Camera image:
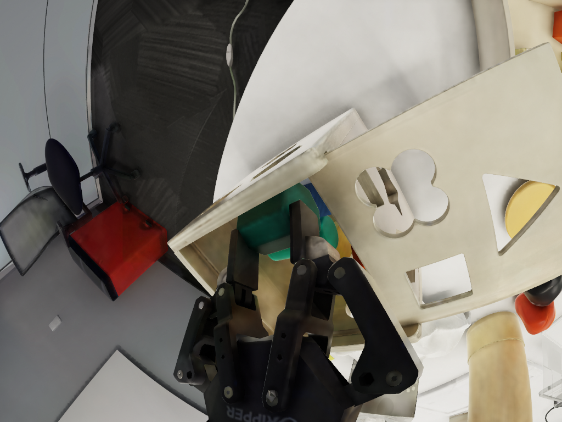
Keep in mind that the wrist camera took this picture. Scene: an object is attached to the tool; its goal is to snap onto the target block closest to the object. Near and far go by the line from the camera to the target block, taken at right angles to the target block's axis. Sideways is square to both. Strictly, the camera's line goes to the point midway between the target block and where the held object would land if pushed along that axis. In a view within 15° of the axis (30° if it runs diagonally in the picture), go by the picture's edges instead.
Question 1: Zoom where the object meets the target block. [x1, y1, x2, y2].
[230, 120, 380, 270]
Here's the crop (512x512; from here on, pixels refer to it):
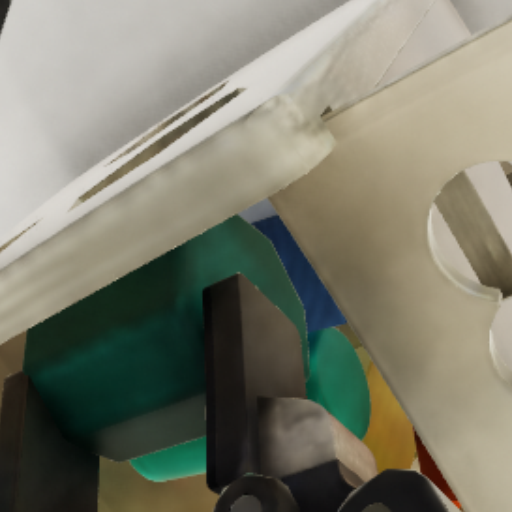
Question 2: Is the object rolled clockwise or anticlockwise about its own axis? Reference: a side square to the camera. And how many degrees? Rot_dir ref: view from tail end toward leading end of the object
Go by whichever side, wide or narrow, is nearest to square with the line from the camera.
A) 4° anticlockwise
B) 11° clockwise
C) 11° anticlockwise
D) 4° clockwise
B
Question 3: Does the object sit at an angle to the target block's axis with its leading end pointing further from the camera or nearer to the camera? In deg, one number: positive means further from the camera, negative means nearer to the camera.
+6
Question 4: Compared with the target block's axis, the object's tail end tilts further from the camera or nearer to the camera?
Nearer
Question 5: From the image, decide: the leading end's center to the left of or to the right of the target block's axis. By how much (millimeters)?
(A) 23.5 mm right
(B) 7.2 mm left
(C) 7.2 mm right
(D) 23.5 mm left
B
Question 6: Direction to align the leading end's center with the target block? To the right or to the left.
Right
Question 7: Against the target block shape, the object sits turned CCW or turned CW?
CCW
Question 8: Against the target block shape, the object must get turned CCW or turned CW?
CW
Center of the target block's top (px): [267, 283]
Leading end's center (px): [210, 307]
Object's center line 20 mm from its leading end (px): [164, 341]
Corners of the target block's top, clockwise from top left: [185, 242], [300, 208], [350, 326], [237, 350]
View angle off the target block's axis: 34°
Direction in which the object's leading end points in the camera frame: [0.48, -0.32, 0.82]
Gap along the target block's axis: 17.5 mm
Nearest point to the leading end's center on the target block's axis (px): [242, 322]
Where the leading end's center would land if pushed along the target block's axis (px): [238, 269]
